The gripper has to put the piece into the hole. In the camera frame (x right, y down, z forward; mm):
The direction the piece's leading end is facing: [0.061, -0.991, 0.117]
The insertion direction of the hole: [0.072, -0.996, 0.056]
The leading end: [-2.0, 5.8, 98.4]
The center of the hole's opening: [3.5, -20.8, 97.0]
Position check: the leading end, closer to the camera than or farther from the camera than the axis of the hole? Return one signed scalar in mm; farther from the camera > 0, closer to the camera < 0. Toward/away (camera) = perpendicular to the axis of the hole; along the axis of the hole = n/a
3
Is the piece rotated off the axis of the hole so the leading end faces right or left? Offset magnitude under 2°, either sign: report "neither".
neither
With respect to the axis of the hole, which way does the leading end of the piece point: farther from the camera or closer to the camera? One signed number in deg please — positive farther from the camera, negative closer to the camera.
4
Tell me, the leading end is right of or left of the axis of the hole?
Left
